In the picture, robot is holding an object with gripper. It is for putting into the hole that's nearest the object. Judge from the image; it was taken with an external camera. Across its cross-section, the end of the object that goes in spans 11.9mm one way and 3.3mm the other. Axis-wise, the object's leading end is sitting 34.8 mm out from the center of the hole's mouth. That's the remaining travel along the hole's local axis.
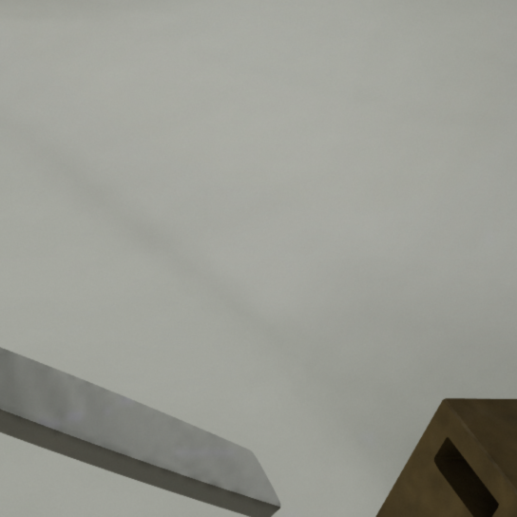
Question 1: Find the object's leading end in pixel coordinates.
(259, 485)
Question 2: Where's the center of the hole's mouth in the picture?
(465, 482)
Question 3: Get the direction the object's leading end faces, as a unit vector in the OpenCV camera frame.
[0.72, 0.35, 0.60]
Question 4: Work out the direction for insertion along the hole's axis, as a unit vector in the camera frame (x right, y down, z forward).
[0.90, 0.07, 0.43]
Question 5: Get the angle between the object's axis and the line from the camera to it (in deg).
41
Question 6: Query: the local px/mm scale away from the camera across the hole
4.9
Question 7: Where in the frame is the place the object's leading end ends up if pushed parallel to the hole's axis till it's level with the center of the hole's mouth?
(464, 481)
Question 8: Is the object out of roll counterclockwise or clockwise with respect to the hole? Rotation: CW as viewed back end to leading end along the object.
Clockwise
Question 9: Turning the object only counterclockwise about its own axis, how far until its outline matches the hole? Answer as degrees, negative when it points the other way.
+4
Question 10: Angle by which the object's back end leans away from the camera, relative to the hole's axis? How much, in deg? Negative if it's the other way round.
-17
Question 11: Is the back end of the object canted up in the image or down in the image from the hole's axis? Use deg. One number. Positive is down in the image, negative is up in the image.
-14
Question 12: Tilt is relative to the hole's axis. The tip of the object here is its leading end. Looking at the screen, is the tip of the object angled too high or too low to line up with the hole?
Too low
